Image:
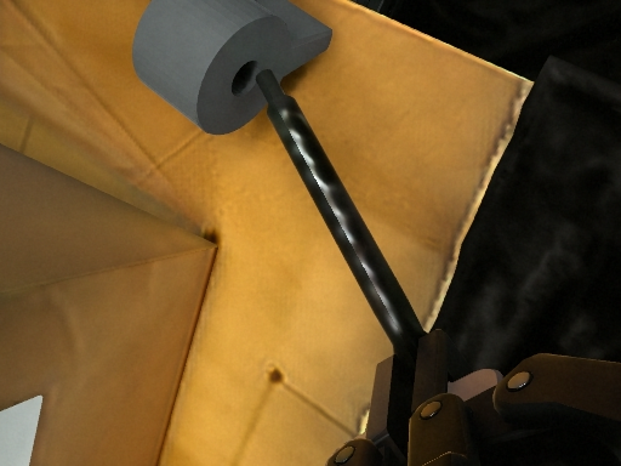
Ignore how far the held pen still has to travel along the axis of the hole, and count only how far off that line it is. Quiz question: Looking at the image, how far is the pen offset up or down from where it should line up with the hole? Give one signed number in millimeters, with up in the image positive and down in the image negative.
+4.0 mm

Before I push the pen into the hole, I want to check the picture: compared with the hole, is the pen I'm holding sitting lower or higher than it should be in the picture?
higher

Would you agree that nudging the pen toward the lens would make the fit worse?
No

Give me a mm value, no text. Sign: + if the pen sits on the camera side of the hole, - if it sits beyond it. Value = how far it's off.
-1.8

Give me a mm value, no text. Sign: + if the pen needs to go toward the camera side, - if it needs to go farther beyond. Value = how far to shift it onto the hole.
1.8

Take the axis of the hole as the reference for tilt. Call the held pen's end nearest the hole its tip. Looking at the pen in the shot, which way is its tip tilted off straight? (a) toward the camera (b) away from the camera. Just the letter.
b

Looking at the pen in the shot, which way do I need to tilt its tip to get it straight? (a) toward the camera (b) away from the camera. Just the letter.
a

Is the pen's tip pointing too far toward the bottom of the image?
No

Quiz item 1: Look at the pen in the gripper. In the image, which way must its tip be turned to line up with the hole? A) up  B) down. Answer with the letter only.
B
